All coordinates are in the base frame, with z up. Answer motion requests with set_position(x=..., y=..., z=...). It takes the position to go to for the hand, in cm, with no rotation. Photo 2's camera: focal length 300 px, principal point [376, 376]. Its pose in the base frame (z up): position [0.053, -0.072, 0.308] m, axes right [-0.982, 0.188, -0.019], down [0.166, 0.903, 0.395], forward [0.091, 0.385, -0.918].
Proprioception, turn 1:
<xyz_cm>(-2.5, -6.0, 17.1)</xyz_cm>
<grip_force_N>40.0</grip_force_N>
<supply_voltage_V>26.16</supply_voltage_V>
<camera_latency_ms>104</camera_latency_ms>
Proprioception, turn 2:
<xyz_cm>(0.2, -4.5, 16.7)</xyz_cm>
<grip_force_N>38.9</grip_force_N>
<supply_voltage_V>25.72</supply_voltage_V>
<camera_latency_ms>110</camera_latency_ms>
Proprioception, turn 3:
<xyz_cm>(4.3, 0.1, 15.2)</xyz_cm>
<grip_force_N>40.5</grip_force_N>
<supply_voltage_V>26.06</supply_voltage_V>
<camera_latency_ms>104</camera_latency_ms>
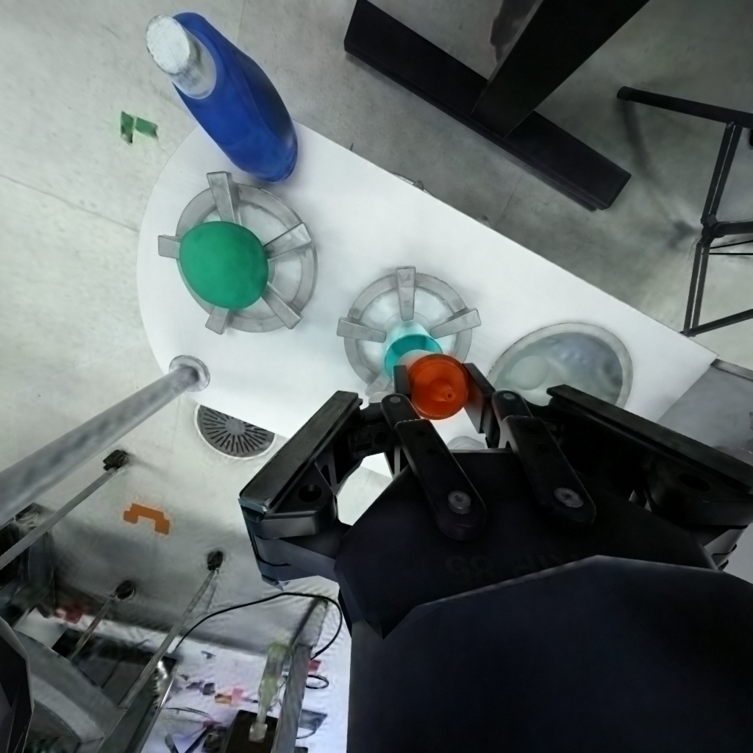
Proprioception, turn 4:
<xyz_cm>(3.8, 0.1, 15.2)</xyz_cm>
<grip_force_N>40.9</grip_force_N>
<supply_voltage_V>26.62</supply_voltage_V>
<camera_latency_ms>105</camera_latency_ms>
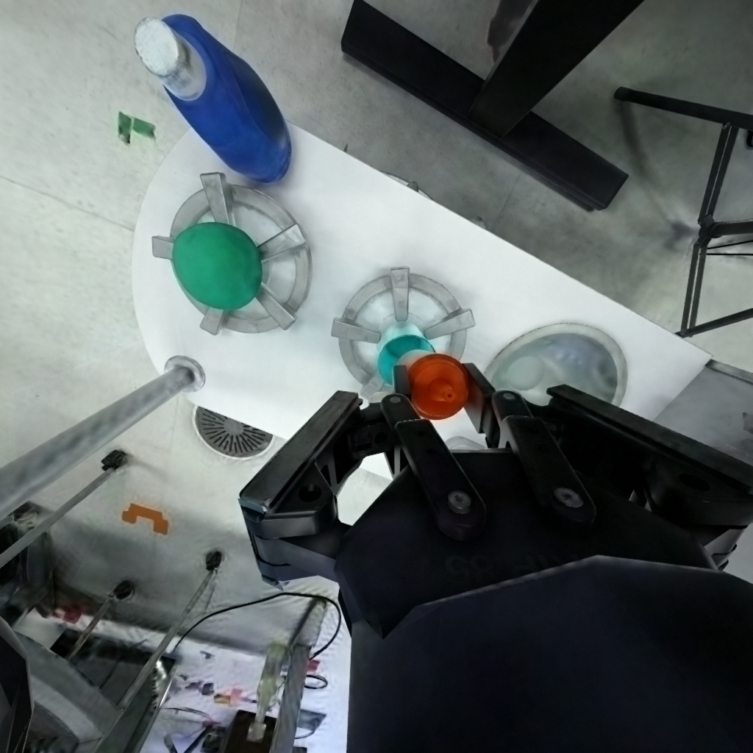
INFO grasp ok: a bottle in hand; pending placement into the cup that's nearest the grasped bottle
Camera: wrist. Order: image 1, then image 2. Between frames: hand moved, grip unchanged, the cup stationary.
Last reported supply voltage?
26.62 V
